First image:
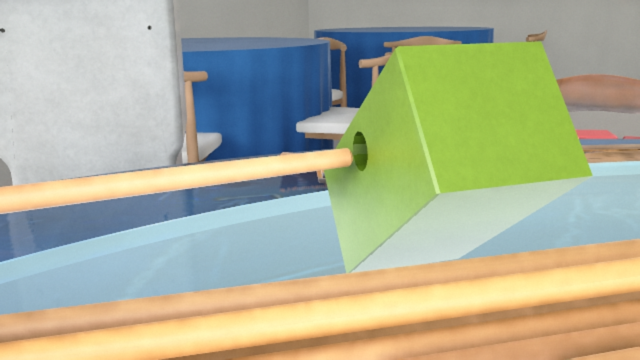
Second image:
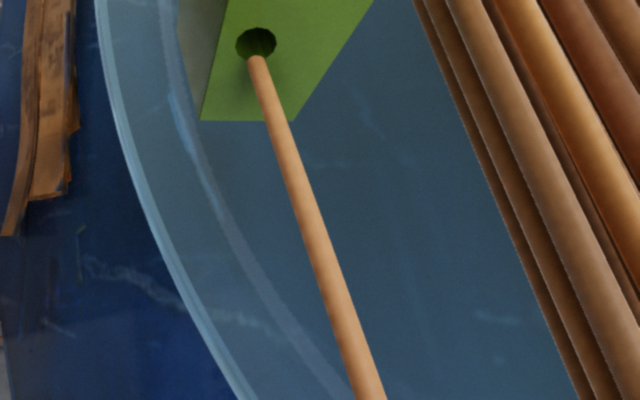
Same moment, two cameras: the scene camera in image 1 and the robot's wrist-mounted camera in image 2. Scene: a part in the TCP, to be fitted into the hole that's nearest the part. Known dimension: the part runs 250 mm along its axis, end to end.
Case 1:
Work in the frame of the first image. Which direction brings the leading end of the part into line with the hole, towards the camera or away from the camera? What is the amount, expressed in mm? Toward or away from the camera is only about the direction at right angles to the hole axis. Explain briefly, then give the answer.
The first image: leading end at [350, 156], hole at [360, 151]
The second image: leading end at [254, 60], hole at [256, 45]
Let g be the gap along the axis, d the offset away from the first image's camera, and s the offset downward in the first image
s ≈ 1.3 mm
In the first image it looks 2.8 mm out along the axis: 0.93 g + 0.36 d = 2.8
In the second image it looks -1.7 mm across the axis (right is positive): -0.82 d + 0.57 s = -1.7
Solving: g = 1.9 mm, d = 3.0 mm
So: Towards, 3.0 mm

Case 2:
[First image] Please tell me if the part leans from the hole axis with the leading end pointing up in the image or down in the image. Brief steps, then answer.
Leading end at [350, 156]
50 mm back along its center line: [170, 179]
If it were straight, that would be at [169, 173]
The difference has a component of 6.1 px down in the image
At about 3.86 px/mm, that's 6.1 / 3.86 = 1.6 mm
Its rear end leans asin(1.6 / 50) = 2° that way, so its leading end points up in the image
So: Up

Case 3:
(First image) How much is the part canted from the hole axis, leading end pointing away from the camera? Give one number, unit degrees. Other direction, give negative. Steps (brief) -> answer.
If it were straight, the part would be seen about 70° from end-on
It's seen about 70° from end-on
Its rear end leans 70 - 70 = 0°
So: 0

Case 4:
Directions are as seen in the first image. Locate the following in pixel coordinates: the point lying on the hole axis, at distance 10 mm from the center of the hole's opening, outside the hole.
[326, 154]

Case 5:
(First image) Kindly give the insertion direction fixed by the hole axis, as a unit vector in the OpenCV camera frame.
[0.95, -0.10, 0.29]

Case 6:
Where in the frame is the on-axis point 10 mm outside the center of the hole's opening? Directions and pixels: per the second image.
[266, 75]

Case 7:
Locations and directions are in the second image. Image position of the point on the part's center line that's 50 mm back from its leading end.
[313, 230]

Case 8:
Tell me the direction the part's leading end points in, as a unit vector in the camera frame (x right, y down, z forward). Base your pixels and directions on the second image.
[-0.33, -0.92, 0.22]

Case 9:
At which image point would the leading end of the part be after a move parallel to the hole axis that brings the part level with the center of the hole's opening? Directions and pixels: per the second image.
[253, 54]

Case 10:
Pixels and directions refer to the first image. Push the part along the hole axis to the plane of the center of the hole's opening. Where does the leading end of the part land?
[356, 156]

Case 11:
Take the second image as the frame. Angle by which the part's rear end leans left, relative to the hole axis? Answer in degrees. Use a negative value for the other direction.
-1

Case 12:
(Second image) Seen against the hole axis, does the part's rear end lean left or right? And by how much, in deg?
Right, 1°
